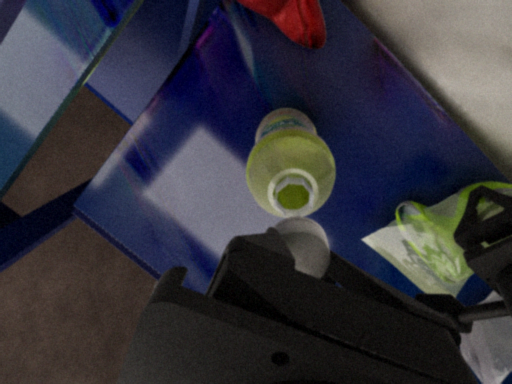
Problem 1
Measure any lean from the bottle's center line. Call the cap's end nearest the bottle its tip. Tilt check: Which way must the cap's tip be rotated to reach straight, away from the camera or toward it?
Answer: The tip must be rotated 4° away from the camera.
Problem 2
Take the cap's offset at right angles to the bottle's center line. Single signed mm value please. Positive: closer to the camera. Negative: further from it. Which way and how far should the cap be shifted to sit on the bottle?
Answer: 11
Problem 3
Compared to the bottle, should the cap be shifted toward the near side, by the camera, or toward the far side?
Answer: Toward the near side, 11 mm.
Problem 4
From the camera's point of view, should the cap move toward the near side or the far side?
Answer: Toward the near side.
